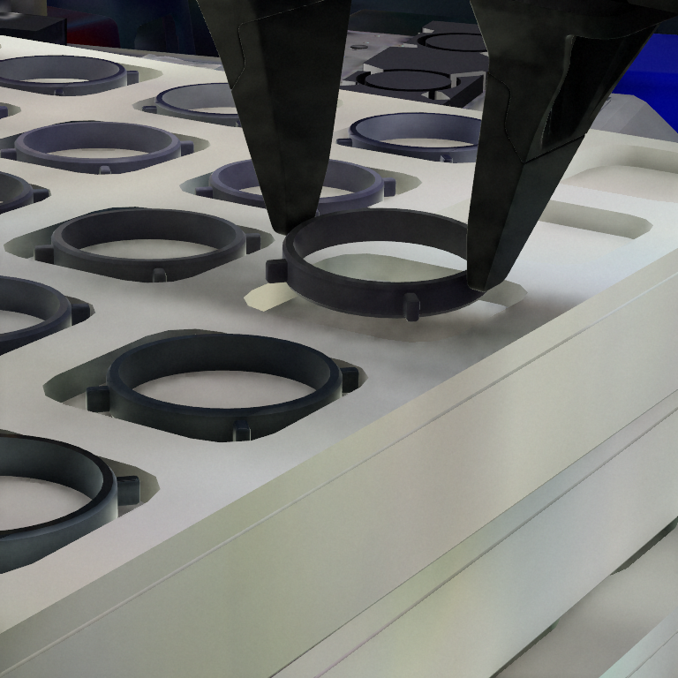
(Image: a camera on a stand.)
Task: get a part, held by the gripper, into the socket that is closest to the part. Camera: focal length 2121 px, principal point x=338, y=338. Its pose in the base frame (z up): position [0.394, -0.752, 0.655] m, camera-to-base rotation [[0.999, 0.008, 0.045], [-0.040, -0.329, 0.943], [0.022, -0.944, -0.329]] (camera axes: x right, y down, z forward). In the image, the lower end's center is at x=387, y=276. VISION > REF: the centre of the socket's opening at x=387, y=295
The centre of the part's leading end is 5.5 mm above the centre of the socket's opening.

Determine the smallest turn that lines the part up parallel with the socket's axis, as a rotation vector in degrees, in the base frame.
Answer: [-5, 0, 0]
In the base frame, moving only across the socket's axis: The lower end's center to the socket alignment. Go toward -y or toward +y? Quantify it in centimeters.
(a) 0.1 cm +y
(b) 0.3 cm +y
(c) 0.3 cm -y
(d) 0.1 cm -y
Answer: b
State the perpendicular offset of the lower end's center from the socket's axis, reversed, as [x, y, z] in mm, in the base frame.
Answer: [0.4, 3.3, 0.0]
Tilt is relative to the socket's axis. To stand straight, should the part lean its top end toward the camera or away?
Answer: away
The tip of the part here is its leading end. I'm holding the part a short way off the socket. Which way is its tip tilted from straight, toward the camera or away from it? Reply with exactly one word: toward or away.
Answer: away
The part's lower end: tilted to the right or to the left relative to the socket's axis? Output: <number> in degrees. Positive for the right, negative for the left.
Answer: -0.5
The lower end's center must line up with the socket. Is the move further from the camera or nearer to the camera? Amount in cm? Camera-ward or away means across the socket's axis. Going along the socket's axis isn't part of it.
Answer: further, 0.3 cm
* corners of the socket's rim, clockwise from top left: x=221, y=303, x=350, y=247, x=547, y=287, x=430, y=351
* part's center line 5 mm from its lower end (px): x=388, y=255
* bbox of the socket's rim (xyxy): [221, 247, 547, 351]
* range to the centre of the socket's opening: 47.1 cm
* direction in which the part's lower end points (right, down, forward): [-0.03, 0.91, 0.41]
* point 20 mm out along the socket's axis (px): x=390, y=208
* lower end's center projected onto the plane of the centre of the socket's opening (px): x=386, y=300
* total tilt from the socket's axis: 5.3°
